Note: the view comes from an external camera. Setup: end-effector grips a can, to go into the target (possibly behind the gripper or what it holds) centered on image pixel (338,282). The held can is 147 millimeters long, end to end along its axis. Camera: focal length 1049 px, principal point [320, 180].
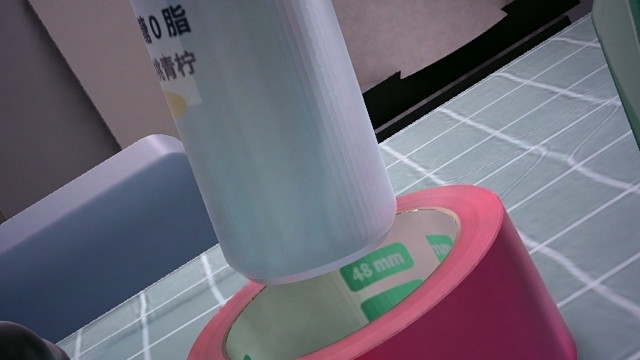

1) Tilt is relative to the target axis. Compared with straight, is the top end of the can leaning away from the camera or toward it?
Away
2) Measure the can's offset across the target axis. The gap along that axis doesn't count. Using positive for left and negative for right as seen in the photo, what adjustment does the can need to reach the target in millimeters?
-1 mm
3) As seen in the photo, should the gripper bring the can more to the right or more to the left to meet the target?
It should bring it more to the right.
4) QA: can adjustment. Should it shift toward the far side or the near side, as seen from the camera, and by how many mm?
Near side, 8 mm
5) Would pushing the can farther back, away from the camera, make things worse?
Yes
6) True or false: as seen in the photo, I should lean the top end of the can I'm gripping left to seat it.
True
